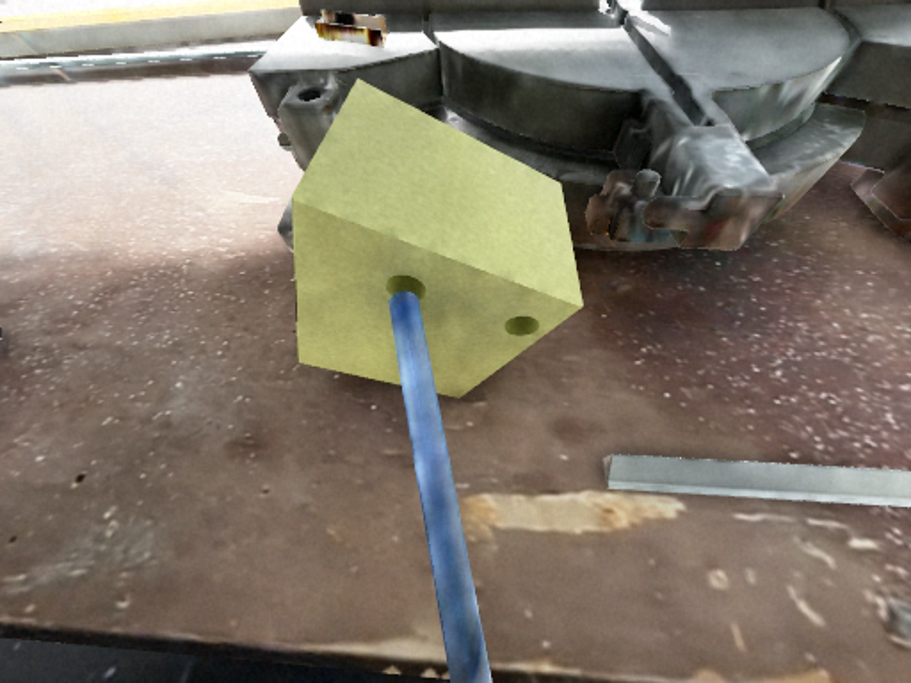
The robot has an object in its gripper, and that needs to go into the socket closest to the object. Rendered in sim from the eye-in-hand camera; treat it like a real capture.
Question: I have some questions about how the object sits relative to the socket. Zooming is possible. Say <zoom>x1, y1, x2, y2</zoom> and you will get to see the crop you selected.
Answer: <zoom>290, 250, 480, 440</zoom>
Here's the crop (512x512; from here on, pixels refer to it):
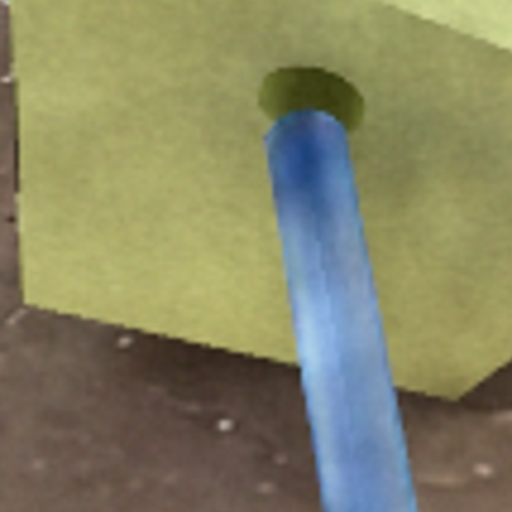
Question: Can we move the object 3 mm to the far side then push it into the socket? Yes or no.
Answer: No. Tilt the object's tail end 19 degrees left and 11 degrees to the near side, pivoting on its leading end. Then make that move, and slide it straight in.
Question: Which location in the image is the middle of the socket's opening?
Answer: (311, 103)
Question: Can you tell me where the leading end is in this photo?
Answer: (302, 123)
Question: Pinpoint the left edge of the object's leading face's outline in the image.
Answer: (261, 126)
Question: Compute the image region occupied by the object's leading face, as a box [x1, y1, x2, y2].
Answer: [261, 104, 342, 140]
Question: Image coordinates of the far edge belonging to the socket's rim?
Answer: (305, 136)
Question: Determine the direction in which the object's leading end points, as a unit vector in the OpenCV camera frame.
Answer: [-0.20, -0.94, 0.26]
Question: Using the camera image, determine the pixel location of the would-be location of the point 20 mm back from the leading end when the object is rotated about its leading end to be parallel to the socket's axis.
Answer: (266, 305)
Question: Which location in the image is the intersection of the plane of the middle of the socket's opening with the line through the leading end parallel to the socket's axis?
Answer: (309, 86)
